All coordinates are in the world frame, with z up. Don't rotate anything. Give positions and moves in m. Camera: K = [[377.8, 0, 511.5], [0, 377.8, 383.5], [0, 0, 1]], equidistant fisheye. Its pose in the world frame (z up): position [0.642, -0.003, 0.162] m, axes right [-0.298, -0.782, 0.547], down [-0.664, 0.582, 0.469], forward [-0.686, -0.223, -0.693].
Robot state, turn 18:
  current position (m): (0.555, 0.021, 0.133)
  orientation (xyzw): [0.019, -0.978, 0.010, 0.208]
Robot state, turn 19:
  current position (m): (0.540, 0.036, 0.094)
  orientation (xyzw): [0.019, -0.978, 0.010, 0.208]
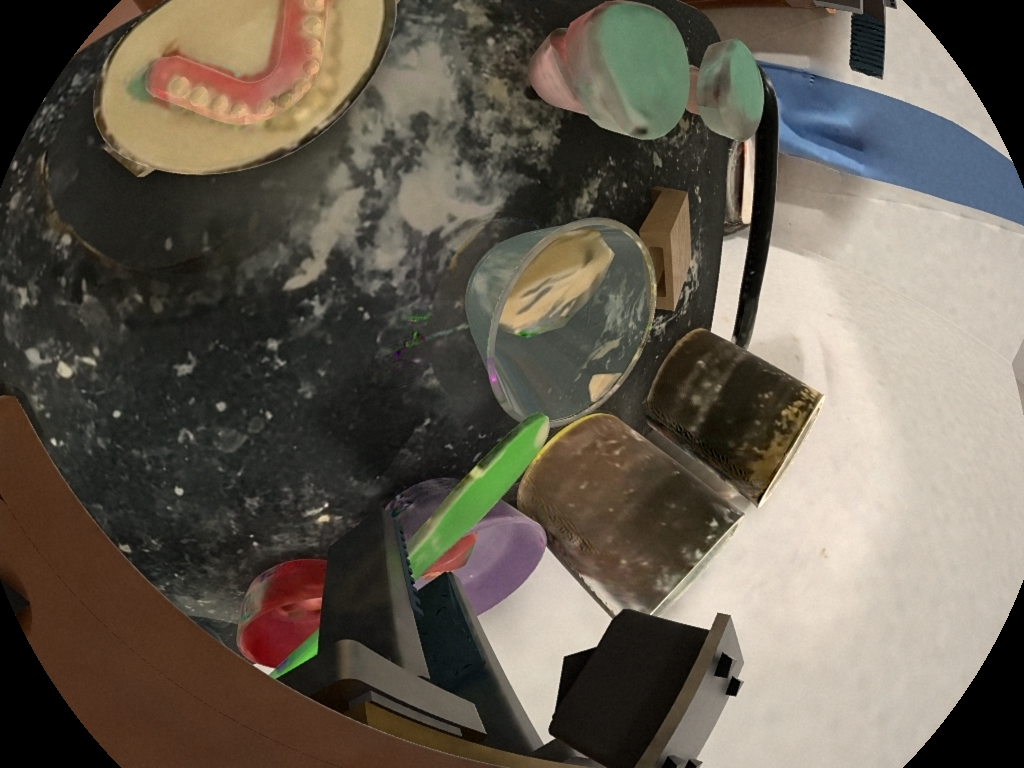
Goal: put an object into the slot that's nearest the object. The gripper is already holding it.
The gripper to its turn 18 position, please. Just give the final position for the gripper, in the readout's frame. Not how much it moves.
(0.555, 0.021, 0.133)
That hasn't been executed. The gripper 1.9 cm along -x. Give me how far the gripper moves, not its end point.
(-0.019, 0.000, 0.000)
